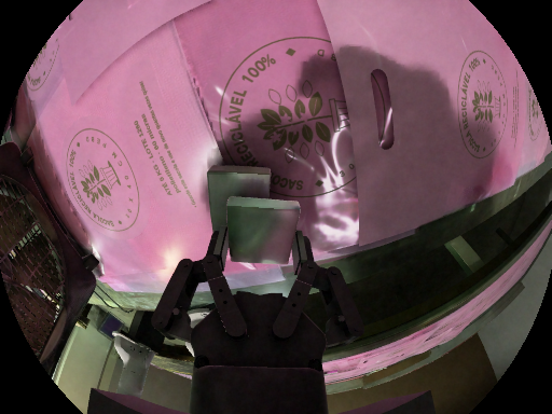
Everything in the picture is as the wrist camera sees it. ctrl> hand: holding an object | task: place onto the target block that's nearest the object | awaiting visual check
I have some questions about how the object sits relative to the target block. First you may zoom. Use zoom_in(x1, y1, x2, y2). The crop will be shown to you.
zoom_in(140, 90, 340, 290)
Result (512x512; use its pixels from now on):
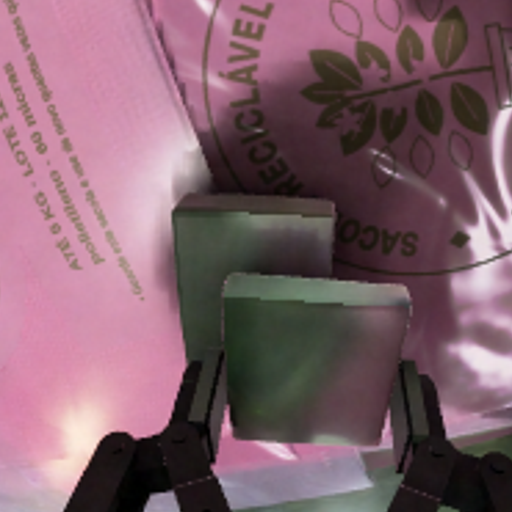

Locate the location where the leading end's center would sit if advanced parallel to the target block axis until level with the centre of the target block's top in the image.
(312, 348)

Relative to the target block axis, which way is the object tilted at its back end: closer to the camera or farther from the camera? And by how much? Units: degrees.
Farther, 4°

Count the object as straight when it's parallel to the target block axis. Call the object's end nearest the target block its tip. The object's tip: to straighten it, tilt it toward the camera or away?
Away, by 4°.

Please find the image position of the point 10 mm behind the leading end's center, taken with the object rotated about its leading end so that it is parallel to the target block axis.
(310, 374)

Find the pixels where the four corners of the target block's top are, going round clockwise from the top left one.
(168, 209), (335, 217), (321, 400), (188, 390)

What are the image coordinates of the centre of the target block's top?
(251, 314)

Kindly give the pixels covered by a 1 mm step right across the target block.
2.7

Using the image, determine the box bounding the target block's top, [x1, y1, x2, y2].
[168, 209, 335, 400]

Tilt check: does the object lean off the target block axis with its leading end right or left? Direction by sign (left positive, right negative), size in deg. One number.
2

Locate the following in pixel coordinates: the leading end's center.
(311, 357)

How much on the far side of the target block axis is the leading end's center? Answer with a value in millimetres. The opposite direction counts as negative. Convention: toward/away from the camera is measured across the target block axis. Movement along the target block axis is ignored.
10.9

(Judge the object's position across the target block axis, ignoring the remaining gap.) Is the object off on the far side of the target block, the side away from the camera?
Yes

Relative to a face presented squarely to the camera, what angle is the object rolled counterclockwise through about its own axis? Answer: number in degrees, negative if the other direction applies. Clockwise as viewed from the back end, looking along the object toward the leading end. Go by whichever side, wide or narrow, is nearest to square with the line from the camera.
-2

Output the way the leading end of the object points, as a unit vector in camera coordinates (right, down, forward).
[-0.03, -0.58, 0.81]
